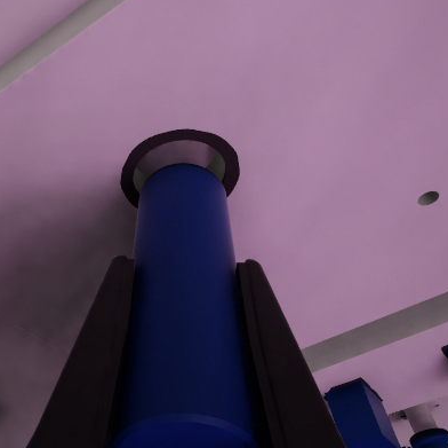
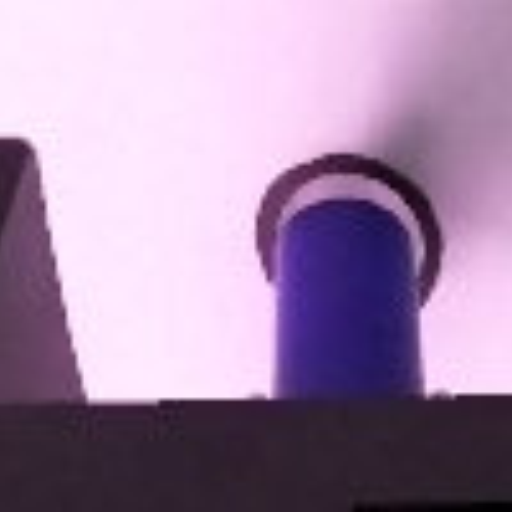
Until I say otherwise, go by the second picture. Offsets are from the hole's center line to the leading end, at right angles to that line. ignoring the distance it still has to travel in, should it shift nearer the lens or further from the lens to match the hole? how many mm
further from the lens, 1.9 mm
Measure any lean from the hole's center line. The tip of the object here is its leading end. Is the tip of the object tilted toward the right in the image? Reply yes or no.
no
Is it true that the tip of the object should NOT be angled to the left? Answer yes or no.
yes
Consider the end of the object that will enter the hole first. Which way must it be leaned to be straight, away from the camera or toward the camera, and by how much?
Away from the camera, 11°
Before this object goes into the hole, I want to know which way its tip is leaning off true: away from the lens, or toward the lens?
Toward the lens
